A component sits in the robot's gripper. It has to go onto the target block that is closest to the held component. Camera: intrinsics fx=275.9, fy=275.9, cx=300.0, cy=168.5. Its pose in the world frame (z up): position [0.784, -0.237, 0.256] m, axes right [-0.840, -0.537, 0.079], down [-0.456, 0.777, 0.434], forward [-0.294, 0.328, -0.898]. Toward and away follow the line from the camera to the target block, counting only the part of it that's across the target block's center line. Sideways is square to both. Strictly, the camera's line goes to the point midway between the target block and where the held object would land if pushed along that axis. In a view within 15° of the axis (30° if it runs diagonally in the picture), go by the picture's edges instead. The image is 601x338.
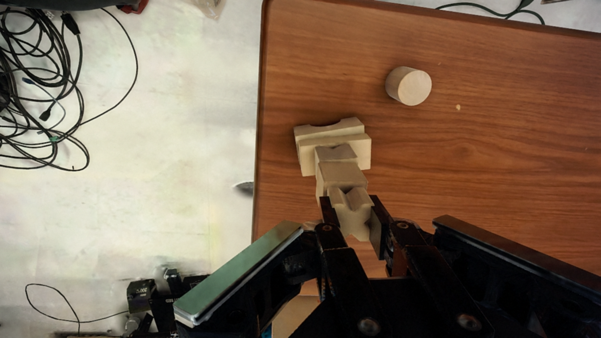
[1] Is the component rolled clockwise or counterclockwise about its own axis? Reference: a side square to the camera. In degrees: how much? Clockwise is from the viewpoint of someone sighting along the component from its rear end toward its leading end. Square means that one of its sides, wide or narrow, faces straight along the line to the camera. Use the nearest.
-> 23 deg clockwise
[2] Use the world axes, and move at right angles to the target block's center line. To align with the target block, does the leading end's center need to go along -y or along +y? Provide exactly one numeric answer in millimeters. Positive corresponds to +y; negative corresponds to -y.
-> -0.3
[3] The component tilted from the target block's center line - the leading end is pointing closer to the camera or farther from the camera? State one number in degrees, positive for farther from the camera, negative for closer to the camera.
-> 9
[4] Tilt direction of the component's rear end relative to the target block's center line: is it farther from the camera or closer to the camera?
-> Closer
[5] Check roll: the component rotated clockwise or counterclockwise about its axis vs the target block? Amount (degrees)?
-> 1 deg counterclockwise
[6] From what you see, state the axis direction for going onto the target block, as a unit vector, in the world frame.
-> [0.00, 0.00, -1.00]
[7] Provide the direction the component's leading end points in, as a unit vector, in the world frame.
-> [-0.13, 0.08, -0.99]
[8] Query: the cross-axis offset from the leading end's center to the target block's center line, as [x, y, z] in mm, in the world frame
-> [-0.4, -0.3, 0.0]
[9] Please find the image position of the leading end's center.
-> (344, 204)
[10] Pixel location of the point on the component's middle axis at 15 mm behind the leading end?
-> (348, 214)
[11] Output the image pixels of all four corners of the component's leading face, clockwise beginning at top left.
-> (327, 186), (364, 187), (361, 220), (325, 220)
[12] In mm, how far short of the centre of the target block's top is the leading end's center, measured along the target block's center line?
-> 4.2 mm
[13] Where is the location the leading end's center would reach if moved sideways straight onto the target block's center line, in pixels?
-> (345, 204)
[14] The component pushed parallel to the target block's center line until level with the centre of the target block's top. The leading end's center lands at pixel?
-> (343, 200)
